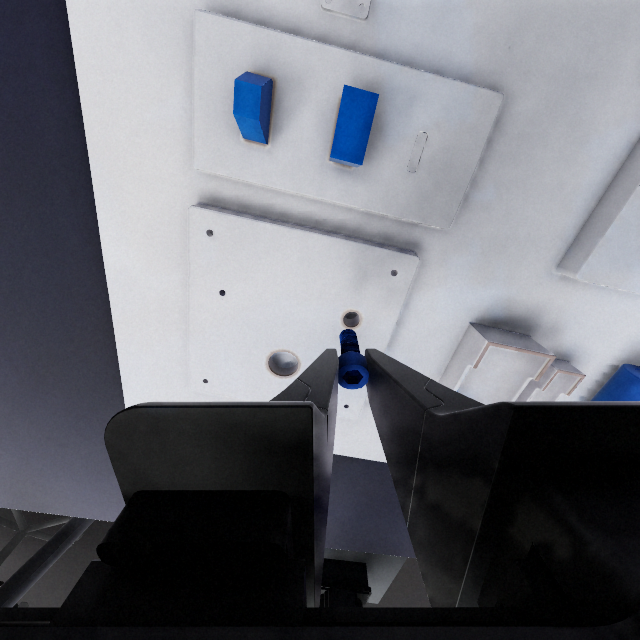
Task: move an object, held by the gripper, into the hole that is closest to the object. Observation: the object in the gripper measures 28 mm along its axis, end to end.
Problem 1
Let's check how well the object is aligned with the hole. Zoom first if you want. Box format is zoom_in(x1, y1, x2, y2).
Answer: zoom_in(280, 290, 400, 410)
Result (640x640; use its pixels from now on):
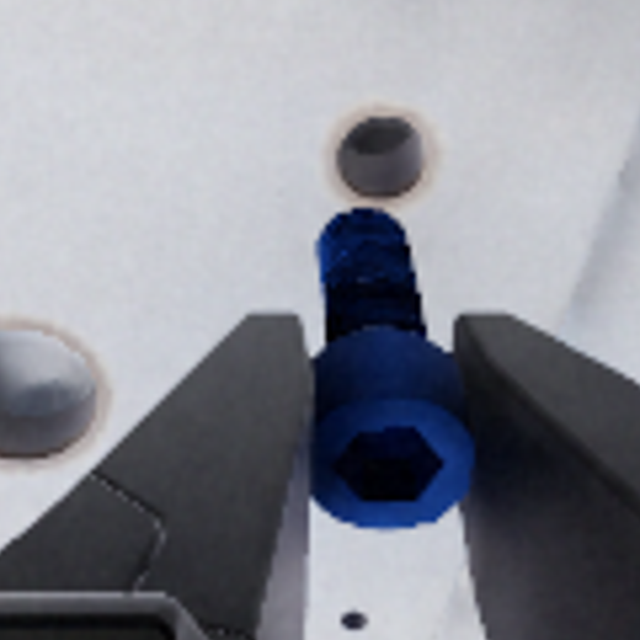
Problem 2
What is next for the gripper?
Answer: Swing the object's back end 2.8 degrees towards the camera, pivoting on its leading end. Shift the object 0.30 cm right and 0.40 cm away from the camera. Then push it straight in.
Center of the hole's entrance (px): [381, 158]
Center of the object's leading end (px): [361, 243]
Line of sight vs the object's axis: 33.4 degrees
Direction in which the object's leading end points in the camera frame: [0.02, -0.50, 0.87]
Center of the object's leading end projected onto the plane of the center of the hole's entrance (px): [346, 127]
